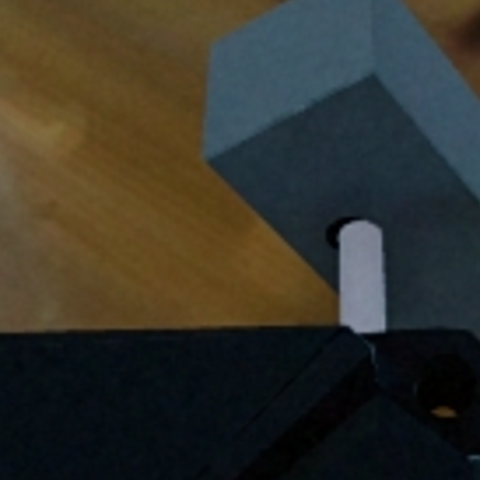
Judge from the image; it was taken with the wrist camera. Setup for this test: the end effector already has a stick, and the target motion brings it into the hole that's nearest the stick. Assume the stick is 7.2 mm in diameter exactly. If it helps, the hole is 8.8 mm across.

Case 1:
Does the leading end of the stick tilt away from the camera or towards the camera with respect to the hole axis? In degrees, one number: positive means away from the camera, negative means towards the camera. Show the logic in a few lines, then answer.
If it were straight, the stick would be seen about 46° from end-on
It's seen about 52° from end-on
Its rear end leans 52 - 46 = 6° away from the camera, so its leading end points towards the camera
So: -6

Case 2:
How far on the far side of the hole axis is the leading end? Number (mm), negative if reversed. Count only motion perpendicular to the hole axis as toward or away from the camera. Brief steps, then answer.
Leading end at (360, 233), hole at (350, 235)
Gap along the axis ≈ 5.7 mm
Pushed straight in, it lands at (359, 209)
Its miss has a component of 25.2 px towards the camera
Scale that way ≈ 4.04 px/mm
Offset = 25.2 / 4.04 = 6.2 mm
So: -6.2

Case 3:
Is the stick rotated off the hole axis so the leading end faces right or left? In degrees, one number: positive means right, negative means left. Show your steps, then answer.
Leading end at (360, 233)
10 mm back along its center line: (361, 281)
If it were straight, that would be at (362, 276)
The difference has a component of 0.4 px left
At about 6.05 px/mm, that's 0.4 / 6.05 = 0.1 mm
Its rear end leans asin(0.1 / 10) = 1° that way, so its leading end points right
So: +1
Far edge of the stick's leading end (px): (360, 246)
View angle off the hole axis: 46°
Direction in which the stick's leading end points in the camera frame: [-0.01, -0.82, 0.57]
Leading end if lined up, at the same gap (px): (351, 258)
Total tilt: 7°
